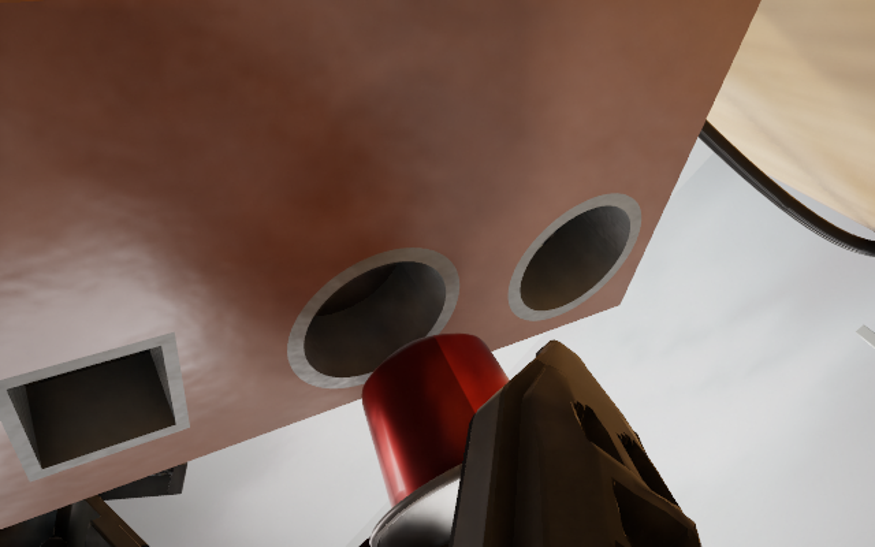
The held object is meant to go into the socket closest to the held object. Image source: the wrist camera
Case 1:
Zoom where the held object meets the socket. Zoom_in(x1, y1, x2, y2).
zoom_in(240, 200, 560, 520)
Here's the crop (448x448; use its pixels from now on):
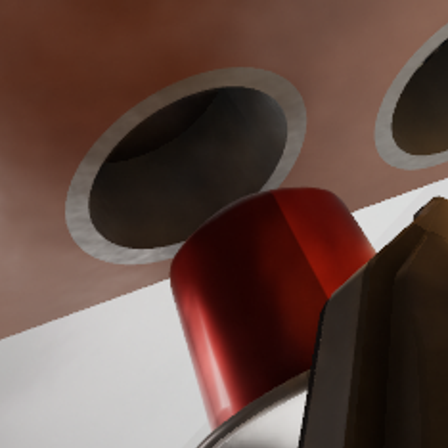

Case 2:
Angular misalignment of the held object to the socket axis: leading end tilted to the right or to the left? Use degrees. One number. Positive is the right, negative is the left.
8

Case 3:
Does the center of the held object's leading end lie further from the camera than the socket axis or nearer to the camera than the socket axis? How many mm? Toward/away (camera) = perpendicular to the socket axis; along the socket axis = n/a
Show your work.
Leading end at [245, 217], socket at [192, 171]
Gap along the axis ≈ 7.7 mm
Pushed straight in, it lands at [218, 175]
Its miss has a component of 17.3 px further from the camera
Scale that way ≈ 4.42 px/mm
Offset = 17.3 / 4.42 = 3.9 mm
Final answer: 3.9 mm further

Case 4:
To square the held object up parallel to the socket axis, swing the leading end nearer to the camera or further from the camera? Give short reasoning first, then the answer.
If it were straight, the held object would be seen about 59° from end-on
It's seen about 64° from end-on
Its rear end leans 64 - 59 = 5° further from the camera, so its leading end points nearer to the camera
Final answer: further

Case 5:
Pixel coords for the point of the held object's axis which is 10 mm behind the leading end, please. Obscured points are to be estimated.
[276, 284]

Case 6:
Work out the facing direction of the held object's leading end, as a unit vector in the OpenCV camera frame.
[-0.39, -0.76, 0.52]

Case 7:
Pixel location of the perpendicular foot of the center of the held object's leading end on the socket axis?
[220, 214]
